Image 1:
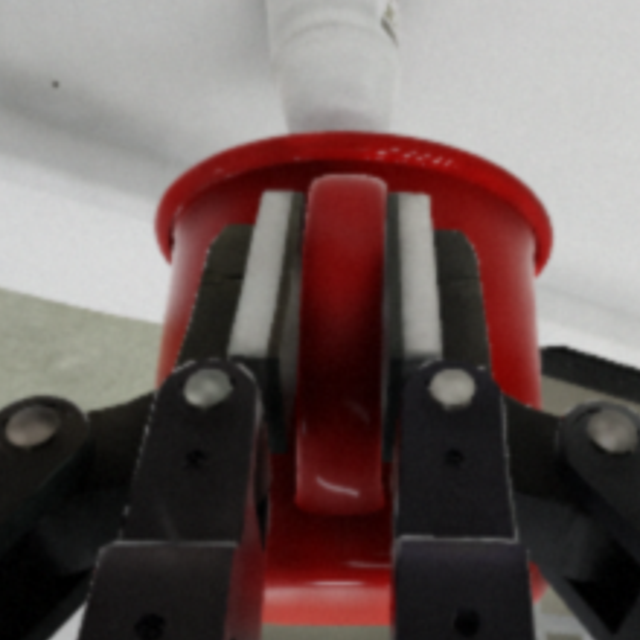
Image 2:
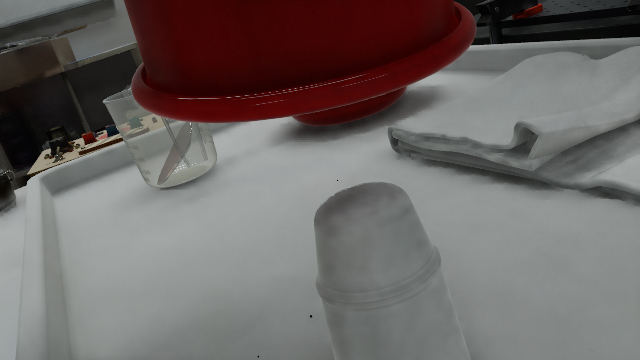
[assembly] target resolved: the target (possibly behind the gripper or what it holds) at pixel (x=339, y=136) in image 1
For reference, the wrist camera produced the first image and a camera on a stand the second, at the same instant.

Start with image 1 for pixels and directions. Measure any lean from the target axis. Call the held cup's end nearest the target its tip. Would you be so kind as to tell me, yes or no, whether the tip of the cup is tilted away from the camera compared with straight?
No

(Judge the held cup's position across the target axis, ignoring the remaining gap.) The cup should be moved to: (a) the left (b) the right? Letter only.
a

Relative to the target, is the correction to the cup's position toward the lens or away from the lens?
Away from the lens

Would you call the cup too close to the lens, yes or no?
Yes

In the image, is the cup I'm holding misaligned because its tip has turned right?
Yes

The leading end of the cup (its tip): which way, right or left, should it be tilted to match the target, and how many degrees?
Left, 4°

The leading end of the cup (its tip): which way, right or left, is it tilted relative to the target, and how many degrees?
Right, 4°
